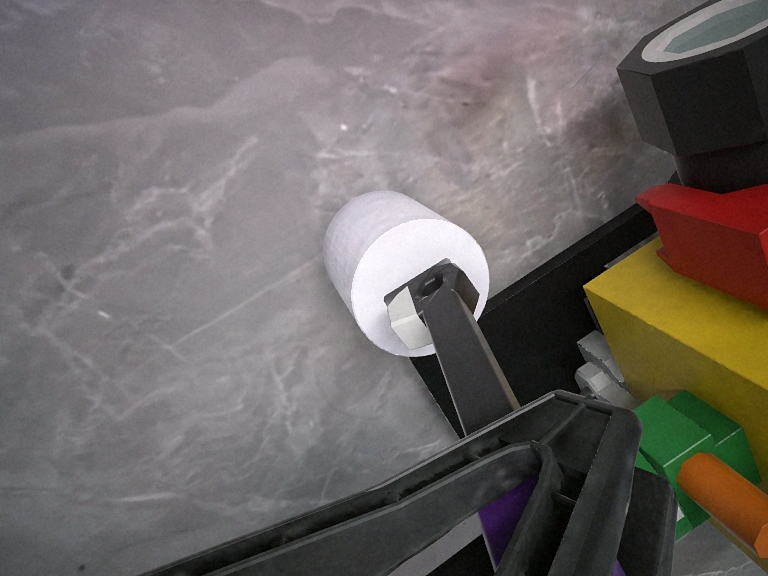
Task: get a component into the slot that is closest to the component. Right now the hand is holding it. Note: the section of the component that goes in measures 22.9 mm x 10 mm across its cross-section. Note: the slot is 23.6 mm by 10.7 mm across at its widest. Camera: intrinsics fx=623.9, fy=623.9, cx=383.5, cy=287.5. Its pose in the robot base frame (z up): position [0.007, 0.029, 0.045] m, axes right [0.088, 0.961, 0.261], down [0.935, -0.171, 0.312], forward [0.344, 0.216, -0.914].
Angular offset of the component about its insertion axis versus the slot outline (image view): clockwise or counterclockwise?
counterclockwise

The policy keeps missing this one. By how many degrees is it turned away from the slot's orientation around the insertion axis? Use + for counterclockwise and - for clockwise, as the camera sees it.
7°

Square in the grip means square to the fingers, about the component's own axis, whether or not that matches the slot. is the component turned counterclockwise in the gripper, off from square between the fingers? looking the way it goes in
yes

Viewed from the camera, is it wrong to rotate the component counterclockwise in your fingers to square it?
Yes

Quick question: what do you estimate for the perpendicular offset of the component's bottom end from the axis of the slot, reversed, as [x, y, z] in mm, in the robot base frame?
[6.8, 3.7, 0.0]

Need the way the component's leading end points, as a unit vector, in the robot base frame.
[-0.08, 0.17, -0.98]

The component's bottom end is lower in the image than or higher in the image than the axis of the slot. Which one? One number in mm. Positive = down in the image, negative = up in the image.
-6.4

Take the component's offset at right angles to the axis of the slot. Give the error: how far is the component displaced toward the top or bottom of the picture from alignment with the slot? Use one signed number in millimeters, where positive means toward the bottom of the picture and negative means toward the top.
-6.4 mm

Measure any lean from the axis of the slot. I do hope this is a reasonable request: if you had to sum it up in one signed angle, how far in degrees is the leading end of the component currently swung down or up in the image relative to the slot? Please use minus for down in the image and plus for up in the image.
+5°

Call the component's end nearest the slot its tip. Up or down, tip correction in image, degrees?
Down 5°

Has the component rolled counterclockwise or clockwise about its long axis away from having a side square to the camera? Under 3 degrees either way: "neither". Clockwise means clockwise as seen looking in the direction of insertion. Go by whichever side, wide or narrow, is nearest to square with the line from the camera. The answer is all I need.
Counterclockwise

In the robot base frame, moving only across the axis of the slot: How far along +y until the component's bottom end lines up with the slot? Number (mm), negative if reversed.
3.7

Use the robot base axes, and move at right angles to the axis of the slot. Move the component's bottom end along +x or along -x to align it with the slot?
+x

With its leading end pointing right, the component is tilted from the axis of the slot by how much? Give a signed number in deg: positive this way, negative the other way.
9

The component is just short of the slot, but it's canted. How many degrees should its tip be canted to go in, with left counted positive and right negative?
+9°

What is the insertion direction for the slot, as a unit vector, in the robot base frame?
[0.00, 0.00, -1.00]
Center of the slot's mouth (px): [422, 290]
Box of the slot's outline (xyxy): [381, 256, 462, 325]
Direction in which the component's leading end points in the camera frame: [-0.10, -0.41, 0.91]
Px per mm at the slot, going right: 3.1

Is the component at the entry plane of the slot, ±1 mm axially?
No
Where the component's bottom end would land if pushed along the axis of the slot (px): [409, 271]
